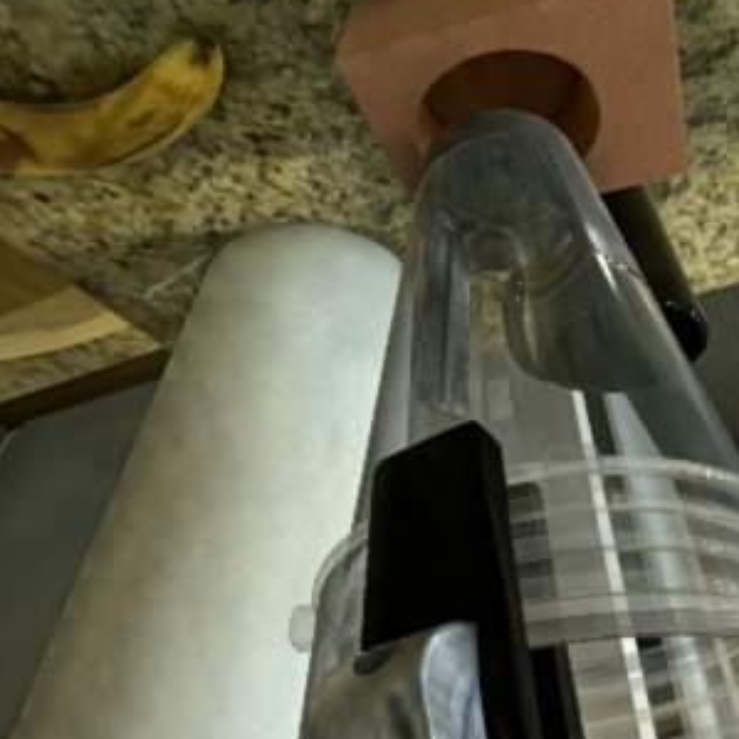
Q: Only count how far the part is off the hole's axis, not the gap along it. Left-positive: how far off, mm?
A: 7.0 mm
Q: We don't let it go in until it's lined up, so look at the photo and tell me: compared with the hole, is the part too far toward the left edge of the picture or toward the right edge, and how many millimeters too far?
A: Toward the left edge, 7.0 mm
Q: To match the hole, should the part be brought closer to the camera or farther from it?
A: Closer
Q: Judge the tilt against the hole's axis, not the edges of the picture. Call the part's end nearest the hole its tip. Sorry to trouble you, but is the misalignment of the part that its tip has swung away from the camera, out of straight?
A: Yes
